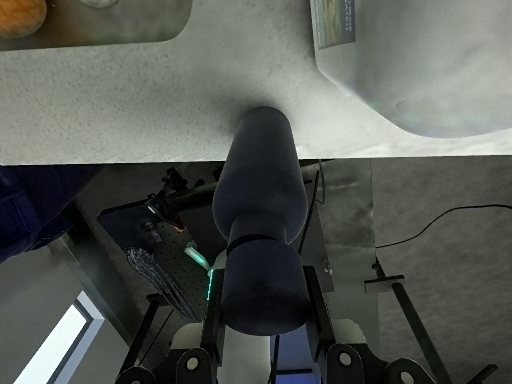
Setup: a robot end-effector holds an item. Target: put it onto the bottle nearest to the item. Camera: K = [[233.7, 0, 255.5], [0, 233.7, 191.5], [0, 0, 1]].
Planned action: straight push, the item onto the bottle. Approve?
Not yet. Swing the item's back end 3° left, pivoting on its leading end. Shift the item 4.2 mm left and 3.4 mm farther from the camera. Then slide it straight on.

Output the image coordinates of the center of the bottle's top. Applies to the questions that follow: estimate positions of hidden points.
[256, 256]

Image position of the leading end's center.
[263, 265]

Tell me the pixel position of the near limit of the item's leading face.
[265, 238]

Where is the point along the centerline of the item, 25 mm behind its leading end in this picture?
[265, 309]

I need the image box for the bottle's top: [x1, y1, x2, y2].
[226, 234, 287, 275]

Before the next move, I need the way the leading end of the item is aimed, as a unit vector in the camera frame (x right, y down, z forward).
[-0.01, -0.56, 0.83]

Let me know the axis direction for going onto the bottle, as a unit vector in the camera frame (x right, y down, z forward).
[0.05, -0.55, 0.83]

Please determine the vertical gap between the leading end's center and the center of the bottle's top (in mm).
9.2 mm

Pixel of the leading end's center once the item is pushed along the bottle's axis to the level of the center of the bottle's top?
[264, 252]

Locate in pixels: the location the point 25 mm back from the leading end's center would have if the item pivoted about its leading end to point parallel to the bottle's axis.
[262, 309]
